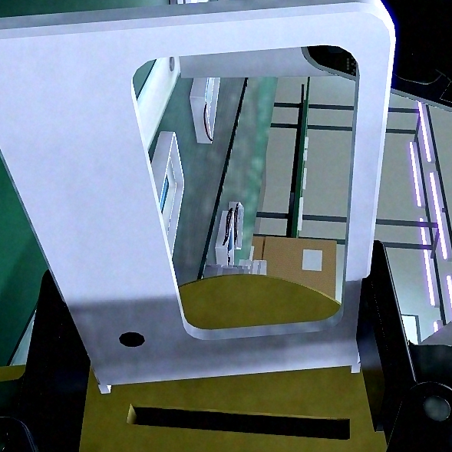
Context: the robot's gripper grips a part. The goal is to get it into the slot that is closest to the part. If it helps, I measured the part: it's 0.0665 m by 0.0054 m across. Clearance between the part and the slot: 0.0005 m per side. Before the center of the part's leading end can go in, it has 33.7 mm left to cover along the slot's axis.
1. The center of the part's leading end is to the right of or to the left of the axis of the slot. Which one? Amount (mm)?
Right, 0.1 mm
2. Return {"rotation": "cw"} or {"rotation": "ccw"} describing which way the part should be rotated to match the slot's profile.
{"rotation": "cw"}
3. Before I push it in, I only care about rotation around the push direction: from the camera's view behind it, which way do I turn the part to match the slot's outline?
Clockwise
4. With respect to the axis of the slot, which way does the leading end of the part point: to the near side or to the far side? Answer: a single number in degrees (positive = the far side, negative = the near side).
-9
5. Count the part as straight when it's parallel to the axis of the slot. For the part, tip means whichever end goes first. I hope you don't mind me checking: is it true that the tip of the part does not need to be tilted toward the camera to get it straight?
Yes
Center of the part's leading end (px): x=230, y=374
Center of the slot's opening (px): x=237, y=421
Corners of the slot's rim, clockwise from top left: x=130, y=403, x=349, y=418, x=349, y=440, x=126, y=423
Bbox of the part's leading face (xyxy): [101, 355, 359, 393]
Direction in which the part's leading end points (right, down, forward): [0.05, 0.71, 0.70]
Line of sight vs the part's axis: 33°
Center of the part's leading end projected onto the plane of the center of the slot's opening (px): x=237, y=420
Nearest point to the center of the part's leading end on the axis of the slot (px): x=230, y=375
